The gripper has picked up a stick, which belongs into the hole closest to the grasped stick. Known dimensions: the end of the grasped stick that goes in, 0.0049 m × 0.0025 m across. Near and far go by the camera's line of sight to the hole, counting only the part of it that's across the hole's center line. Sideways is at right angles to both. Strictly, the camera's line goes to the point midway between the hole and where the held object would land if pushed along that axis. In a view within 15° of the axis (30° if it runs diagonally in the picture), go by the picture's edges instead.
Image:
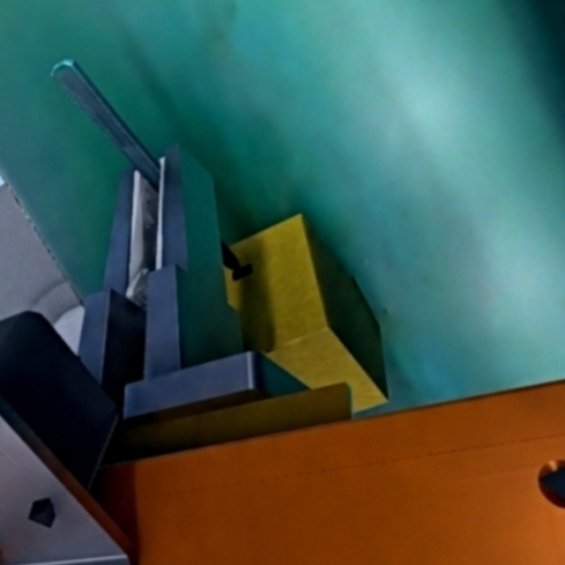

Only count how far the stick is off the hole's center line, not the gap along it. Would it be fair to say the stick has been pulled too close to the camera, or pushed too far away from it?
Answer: pushed

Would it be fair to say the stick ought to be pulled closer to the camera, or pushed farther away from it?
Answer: pulled

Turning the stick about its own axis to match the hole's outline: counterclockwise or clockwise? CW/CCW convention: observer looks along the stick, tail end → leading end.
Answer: Counterclockwise

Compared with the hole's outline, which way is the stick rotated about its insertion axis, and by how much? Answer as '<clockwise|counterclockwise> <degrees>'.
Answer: clockwise 14

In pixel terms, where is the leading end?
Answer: (238, 270)

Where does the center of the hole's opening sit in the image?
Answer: (242, 272)

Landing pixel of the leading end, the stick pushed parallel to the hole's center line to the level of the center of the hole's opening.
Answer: (238, 270)

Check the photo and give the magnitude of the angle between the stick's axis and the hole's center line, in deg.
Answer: 1°
